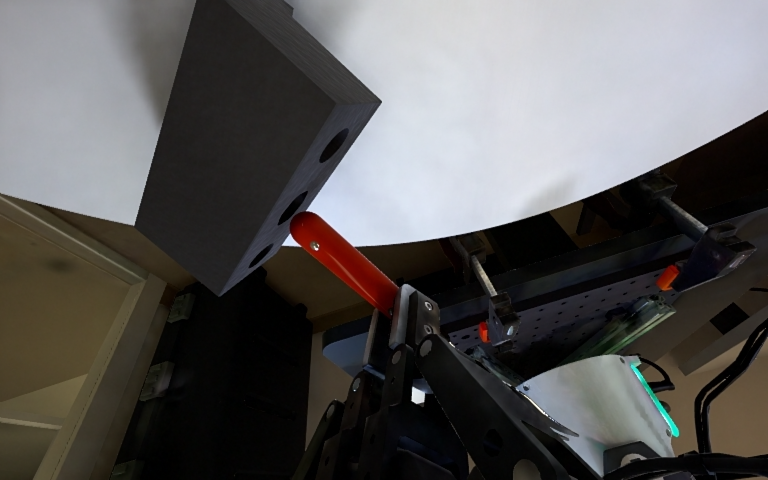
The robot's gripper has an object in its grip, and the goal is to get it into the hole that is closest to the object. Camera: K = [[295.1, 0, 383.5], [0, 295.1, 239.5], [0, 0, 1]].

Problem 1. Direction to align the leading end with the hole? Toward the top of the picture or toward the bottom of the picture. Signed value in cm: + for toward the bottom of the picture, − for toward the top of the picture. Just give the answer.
-0.3
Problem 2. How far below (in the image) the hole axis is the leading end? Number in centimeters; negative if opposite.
0.3
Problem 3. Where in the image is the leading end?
(293, 216)
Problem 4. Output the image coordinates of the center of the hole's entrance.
(292, 208)
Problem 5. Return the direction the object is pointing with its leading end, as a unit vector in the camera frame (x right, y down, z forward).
[-0.75, -0.66, -0.09]
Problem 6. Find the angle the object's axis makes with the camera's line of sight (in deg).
79°
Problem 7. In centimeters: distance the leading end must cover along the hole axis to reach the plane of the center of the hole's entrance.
0.3 cm
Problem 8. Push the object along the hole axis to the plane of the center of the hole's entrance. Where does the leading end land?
(289, 213)
